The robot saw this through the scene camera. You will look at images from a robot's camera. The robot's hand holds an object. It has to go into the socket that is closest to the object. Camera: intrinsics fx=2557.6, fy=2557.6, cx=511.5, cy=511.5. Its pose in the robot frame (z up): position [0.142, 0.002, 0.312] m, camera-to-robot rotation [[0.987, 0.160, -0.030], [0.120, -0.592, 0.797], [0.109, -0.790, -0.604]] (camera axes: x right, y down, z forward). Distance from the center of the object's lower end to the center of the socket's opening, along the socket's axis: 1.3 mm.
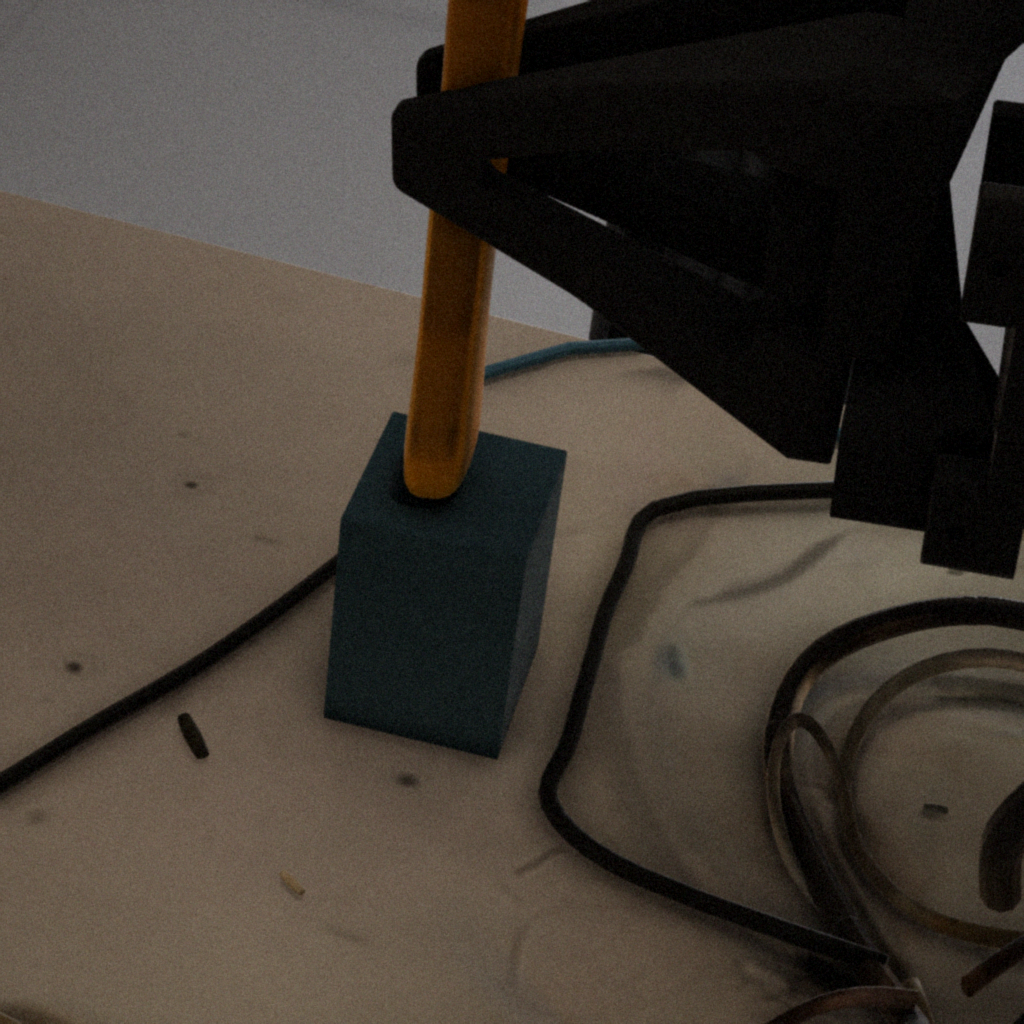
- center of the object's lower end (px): [436, 479]
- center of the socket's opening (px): [428, 474]
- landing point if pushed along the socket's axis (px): [435, 485]
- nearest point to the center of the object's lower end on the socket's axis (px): [429, 468]

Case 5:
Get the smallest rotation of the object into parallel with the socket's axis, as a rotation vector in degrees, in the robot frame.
[-5, 0, 0]

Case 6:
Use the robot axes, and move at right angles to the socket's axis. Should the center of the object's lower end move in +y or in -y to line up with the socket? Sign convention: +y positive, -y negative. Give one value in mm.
3

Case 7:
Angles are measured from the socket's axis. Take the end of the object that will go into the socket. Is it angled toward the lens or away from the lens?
Away from the lens

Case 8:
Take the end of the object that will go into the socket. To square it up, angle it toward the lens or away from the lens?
Toward the lens

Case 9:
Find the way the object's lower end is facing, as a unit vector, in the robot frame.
[-0.01, 0.09, -1.00]

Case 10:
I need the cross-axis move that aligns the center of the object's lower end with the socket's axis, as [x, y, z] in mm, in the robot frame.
[-1.5, 2.8, 0.0]

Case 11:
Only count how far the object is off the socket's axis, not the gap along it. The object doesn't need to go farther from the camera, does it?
Yes, it does.

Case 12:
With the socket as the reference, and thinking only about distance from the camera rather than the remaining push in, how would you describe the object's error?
Closer to the camera than the target

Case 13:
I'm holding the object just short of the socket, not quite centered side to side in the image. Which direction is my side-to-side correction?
Leftward.
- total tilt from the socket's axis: 5 degrees
